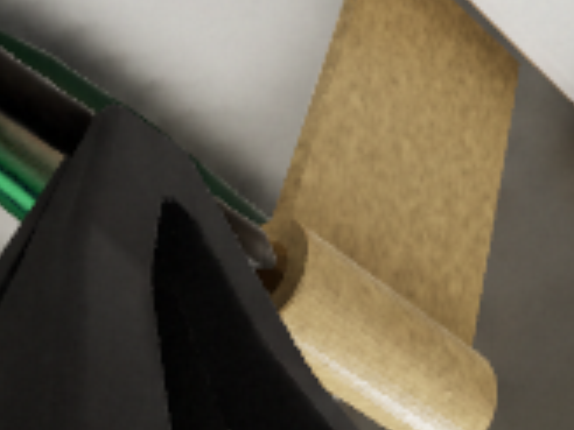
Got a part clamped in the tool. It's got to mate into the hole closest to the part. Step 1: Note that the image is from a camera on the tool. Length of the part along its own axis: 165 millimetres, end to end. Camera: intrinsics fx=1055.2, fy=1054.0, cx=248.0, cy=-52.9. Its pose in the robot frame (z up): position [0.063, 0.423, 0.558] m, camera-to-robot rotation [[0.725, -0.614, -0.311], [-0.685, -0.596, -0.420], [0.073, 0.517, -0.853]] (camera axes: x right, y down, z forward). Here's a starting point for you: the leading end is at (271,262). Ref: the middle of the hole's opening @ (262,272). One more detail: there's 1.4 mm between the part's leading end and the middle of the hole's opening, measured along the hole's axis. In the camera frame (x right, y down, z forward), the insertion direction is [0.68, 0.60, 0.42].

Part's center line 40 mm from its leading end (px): (68,126)
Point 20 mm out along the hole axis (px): (163,204)
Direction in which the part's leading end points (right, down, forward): [0.64, 0.58, 0.51]
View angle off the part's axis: 48°
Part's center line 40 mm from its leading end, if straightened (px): (58,115)
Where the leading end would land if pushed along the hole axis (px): (277,267)
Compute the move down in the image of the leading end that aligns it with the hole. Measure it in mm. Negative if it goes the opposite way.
1.8
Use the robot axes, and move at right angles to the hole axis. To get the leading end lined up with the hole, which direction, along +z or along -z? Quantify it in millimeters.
-z, 1.0 mm
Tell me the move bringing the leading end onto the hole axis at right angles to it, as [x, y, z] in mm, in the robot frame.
[-2.8, 0.0, -1.0]
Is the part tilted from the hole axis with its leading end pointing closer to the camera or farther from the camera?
Farther
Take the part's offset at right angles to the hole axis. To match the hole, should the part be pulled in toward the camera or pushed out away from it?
Pushed out
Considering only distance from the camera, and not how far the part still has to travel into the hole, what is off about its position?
It is too close to the camera
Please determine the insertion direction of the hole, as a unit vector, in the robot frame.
[0.00, -1.00, 0.00]
